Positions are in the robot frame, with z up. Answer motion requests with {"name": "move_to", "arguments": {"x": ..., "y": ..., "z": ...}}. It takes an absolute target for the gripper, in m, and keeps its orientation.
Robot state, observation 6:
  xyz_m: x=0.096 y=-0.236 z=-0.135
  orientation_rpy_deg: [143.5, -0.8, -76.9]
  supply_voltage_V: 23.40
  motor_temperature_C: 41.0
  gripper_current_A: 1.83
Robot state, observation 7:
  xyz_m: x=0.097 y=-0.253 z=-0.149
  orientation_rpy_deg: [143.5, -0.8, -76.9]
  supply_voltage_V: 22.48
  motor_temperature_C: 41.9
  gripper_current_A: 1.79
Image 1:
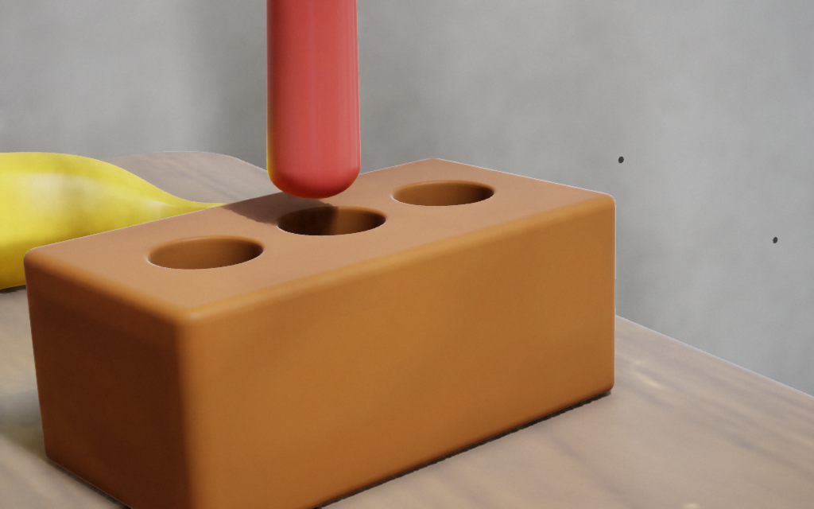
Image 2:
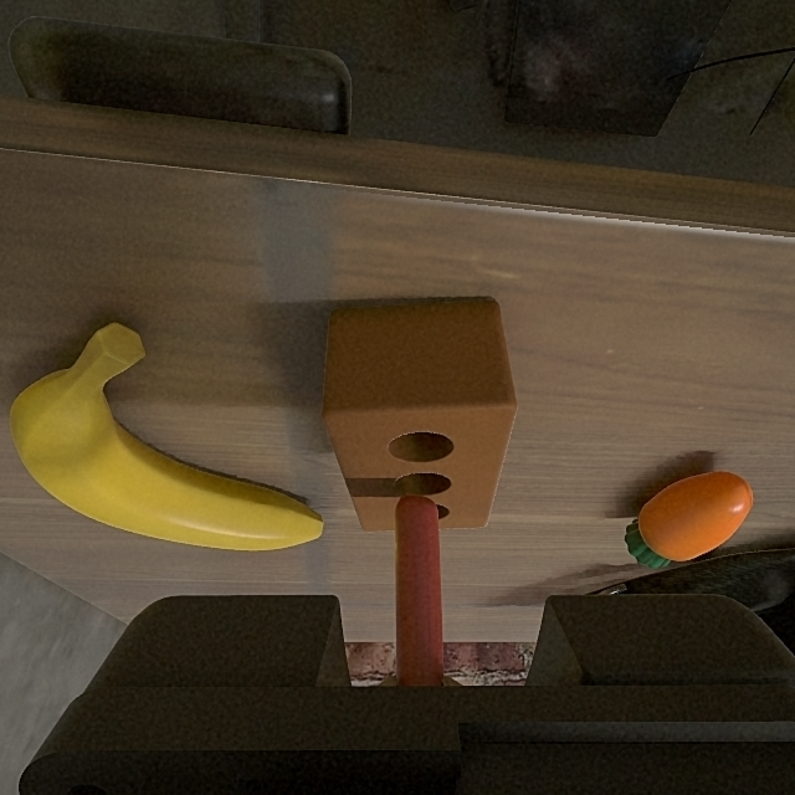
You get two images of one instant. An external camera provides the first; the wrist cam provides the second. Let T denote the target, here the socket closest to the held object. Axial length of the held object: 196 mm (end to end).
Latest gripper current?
1.79 A
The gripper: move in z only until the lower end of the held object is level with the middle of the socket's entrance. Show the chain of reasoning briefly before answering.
Now at x=0.097 y=-0.253 z=-0.149
Move by x=0.000 y=0.000 z=-0.004
x: 0.097 + 0.000 = 0.097
y: -0.253 + 0.000 = -0.253
z: -0.149 - 0.004 = -0.153
Final answer: {"name": "move_to", "arguments": {"x": 0.097, "y": -0.253, "z": -0.153}}
